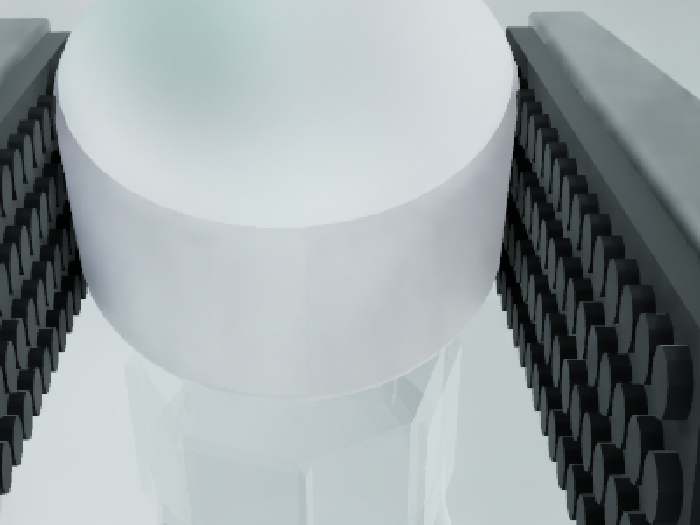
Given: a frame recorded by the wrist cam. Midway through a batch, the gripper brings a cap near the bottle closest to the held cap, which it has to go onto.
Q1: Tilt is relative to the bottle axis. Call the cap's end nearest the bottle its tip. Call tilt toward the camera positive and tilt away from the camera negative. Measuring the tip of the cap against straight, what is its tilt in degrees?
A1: -7.0°
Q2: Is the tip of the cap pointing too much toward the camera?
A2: No
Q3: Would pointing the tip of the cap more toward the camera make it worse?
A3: No
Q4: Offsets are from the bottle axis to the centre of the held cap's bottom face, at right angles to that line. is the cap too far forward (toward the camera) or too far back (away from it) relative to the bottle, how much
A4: too far back, 2.7 mm
